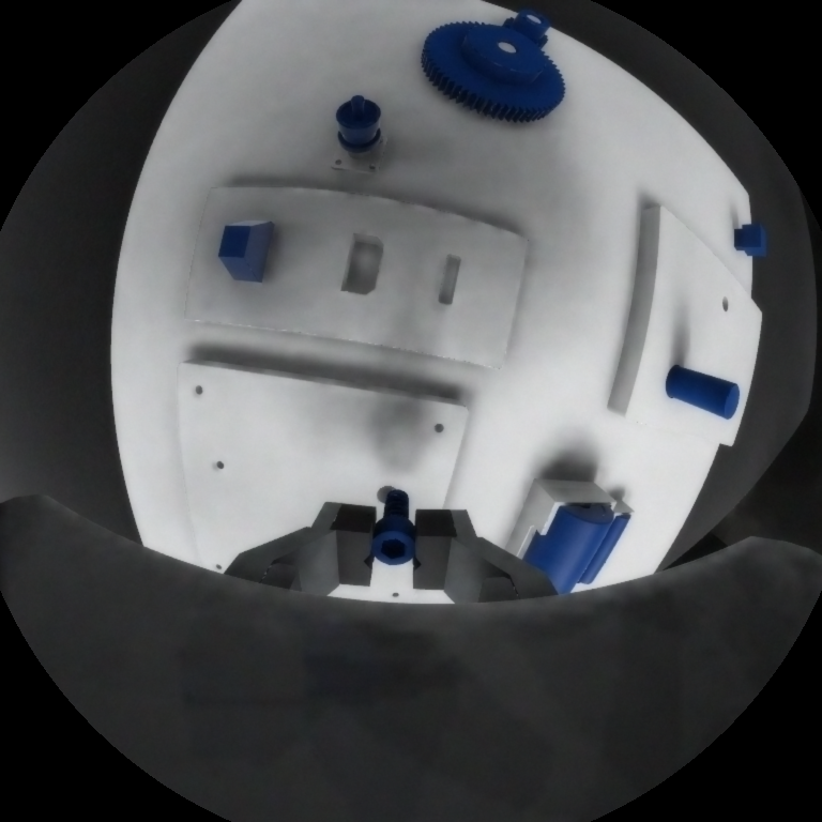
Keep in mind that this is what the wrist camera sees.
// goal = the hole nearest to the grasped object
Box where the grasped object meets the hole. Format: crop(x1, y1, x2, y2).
crop(340, 450, 460, 570)
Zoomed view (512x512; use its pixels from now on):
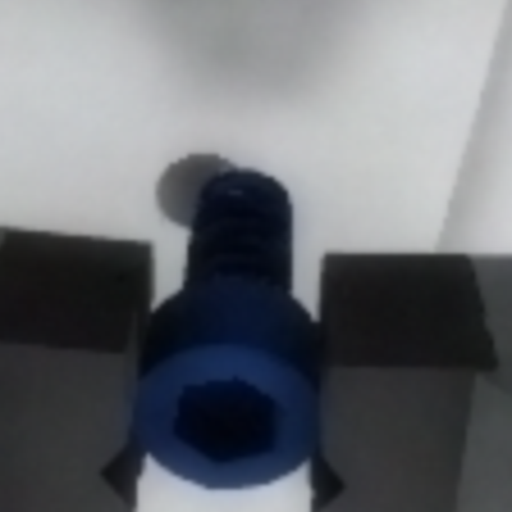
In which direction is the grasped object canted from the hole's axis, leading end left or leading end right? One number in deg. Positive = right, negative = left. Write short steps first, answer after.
Leading end at (243, 208)
20 mm back along its center line: (233, 347)
If it were straight, that would be at (267, 362)
The difference has a component of 32.5 px left
At about 14.54 px/mm, that's 32.5 / 14.54 = 2.2 mm
Its back end leans asin(2.2 / 20) = 6° that way, so its leading end points right
Final answer: 6
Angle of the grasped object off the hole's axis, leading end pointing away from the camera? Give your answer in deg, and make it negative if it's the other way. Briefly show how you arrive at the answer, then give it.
If it were straight, the grasped object would be seen about 34° from end-on
It's seen about 30° from end-on
Its back end leans 34 - 30 = 4° closer to the camera, so its leading end points farther from the camera
Final answer: 4
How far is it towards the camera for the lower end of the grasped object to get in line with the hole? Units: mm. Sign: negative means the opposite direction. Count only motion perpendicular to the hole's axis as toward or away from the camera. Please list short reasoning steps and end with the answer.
Leading end at (243, 208), hole at (202, 193)
Gap along the axis ≈ 10.1 mm
Pushed straight in, it lands at (234, 146)
Its miss has a component of 42.9 px closer to the camera
Scale that way ≈ 9.32 px/mm
Offset = 42.9 / 9.32 = 4.6 mm
Final answer: -4.6
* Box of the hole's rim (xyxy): [157, 155, 246, 229]
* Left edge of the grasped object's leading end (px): (194, 211)
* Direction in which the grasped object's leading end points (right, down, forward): [0.00, -0.23, 0.97]
